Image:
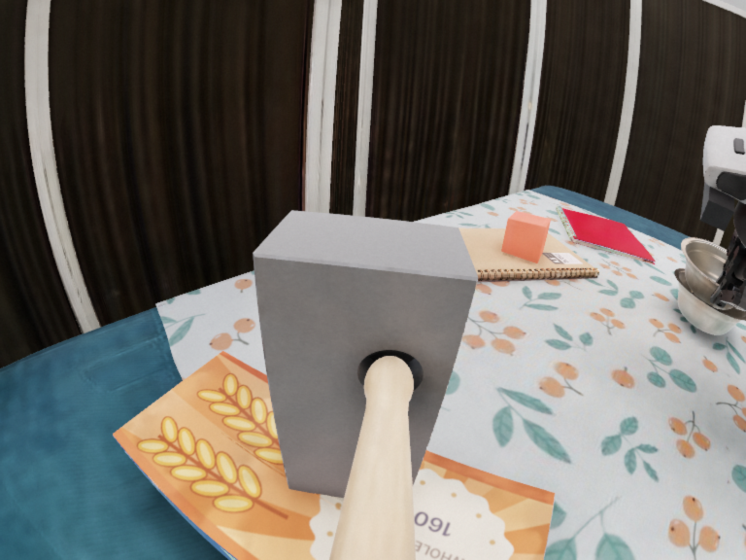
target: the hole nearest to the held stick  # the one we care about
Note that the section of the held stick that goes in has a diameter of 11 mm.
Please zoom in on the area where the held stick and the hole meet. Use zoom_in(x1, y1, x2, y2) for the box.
zoom_in(280, 250, 530, 500)
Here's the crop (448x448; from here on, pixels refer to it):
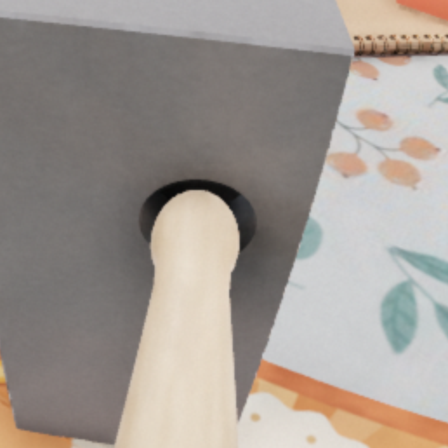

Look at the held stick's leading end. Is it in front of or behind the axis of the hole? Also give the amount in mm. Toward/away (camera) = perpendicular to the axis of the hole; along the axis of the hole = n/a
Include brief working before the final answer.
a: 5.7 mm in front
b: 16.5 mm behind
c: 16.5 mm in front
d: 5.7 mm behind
Leading end at (198, 198), hole at (197, 224)
Gap along the axis ≈ 0.9 mm
Pushed straight in, it lands at (198, 193)
Its miss has a component of 30.5 px toward the viewer
Scale that way ≈ 5.32 px/mm
Offset = 30.5 / 5.32 = 5.7 mm
Answer: a

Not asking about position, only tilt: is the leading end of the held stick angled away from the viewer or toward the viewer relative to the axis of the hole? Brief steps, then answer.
Leading end at (198, 198)
20 mm back along its center line: (187, 330)
If it were straight, that would be at (191, 318)
The difference has a component of 13.7 px away from the viewer
At about 5.25 px/mm, that's 13.7 / 5.25 = 2.6 mm
Its back end leans asin(2.6 / 20) = 7° that way, so its leading end points toward the viewer
Answer: Toward

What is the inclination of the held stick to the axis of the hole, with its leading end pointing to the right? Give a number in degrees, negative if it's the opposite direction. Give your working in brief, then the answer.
Leading end at (198, 198)
20 mm back along its center line: (187, 330)
If it were straight, that would be at (191, 318)
The difference has a component of 2.4 px to the left
At about 9.03 px/mm, that's 2.4 / 9.03 = 0.3 mm
Its back end leans asin(0.3 / 20) = 1° that way, so its leading end points to the right
Answer: +1

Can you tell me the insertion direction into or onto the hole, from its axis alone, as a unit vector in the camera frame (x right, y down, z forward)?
[0.08, -0.48, 0.87]

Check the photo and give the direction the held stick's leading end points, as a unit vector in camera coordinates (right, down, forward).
[0.09, -0.59, 0.80]

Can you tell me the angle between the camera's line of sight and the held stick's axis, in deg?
49
